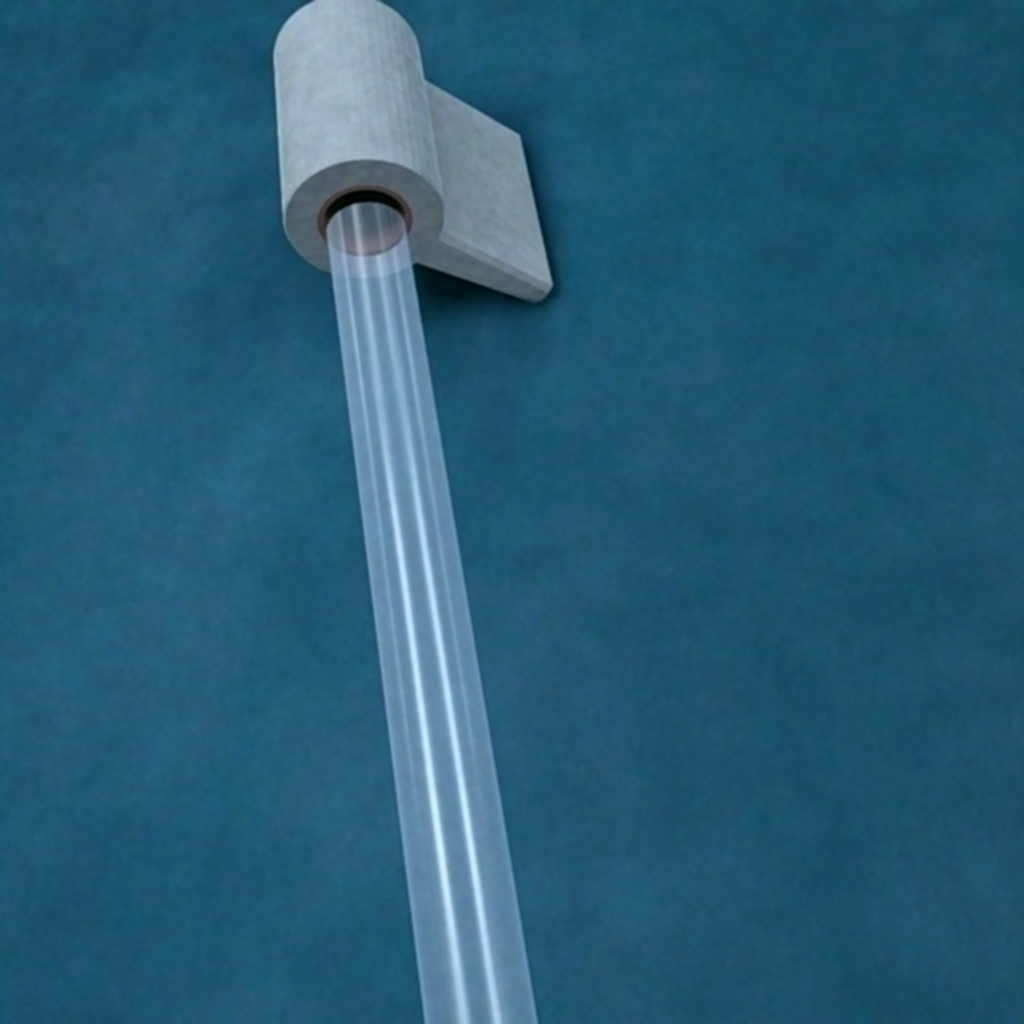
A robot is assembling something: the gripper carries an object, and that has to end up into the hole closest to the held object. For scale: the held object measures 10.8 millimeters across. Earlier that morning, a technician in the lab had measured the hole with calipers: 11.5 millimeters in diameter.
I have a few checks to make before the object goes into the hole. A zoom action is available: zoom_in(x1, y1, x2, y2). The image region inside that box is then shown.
zoom_in(200, 100, 580, 480)
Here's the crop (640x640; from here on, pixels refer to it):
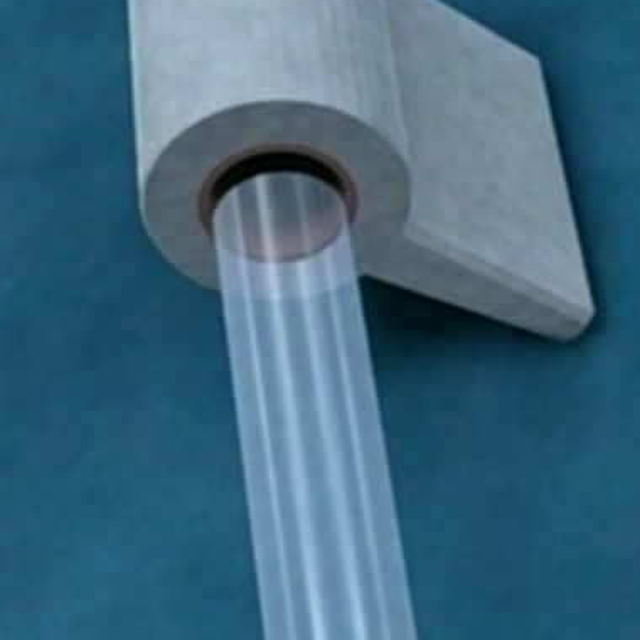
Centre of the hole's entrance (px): (278, 205)
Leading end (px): (279, 219)
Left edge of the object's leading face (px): (213, 226)
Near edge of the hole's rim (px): (272, 151)
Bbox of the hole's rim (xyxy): [207, 151, 348, 256]
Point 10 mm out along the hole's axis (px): (288, 294)
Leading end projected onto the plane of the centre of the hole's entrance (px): (279, 215)
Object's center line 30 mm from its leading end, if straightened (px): (311, 507)
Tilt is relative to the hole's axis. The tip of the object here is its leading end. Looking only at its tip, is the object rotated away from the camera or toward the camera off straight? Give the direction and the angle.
Toward the camera, 4°
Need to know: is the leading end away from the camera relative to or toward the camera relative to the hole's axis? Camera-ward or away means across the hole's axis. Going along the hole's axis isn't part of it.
Away
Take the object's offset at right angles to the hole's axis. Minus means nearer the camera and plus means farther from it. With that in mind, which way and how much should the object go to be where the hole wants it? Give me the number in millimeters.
-1.1 mm
